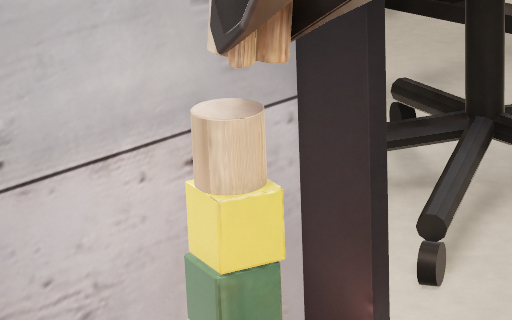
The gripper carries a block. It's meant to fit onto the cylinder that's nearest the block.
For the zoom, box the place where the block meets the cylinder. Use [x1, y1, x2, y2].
[160, 10, 370, 220]
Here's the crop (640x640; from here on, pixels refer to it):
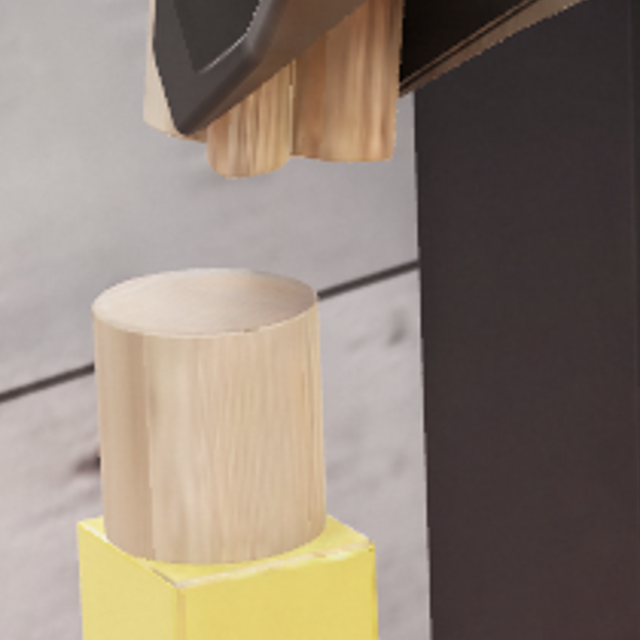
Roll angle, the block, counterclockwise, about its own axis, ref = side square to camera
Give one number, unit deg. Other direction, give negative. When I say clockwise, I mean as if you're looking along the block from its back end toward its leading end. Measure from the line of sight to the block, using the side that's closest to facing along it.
29
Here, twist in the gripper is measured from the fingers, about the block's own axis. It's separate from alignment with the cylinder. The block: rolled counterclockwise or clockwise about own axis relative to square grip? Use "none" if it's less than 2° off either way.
clockwise
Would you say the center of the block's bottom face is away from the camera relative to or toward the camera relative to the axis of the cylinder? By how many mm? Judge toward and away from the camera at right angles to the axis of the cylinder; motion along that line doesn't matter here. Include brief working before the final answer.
Leading end at (267, 140), cylinder at (205, 300)
Gap along the axis ≈ 19.3 mm
Pushed straight on, it lands at (273, 289)
Its miss has a component of 8.4 px away from the camera
Scale that way ≈ 2.37 px/mm
Offset = 8.4 / 2.37 = 3.5 mm
Answer: 3.5 mm away
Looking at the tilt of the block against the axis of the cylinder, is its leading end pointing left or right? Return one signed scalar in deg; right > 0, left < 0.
-5
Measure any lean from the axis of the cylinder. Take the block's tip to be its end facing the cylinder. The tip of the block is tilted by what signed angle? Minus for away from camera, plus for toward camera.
-3°
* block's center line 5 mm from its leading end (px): (269, 102)
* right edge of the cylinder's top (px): (318, 295)
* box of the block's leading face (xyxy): [135, 102, 401, 181]
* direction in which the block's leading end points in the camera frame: [-0.05, 0.93, 0.37]
